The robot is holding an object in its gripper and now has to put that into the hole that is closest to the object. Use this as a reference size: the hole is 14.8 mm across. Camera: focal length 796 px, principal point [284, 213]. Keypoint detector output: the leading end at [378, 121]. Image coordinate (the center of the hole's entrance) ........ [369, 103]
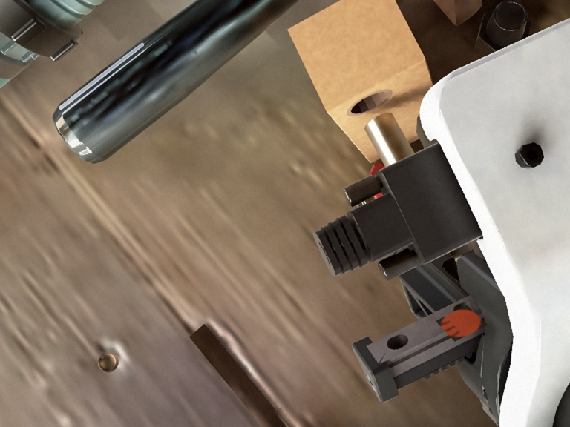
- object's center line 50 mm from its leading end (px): [442, 236]
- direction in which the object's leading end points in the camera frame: [-0.43, -0.86, 0.27]
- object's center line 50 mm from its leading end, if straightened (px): [436, 239]
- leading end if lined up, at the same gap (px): [375, 115]
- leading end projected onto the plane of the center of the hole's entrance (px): [372, 108]
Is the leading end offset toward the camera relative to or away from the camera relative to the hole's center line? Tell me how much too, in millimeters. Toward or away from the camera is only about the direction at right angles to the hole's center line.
away, 8 mm
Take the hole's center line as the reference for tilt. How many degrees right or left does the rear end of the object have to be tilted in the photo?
3° left.
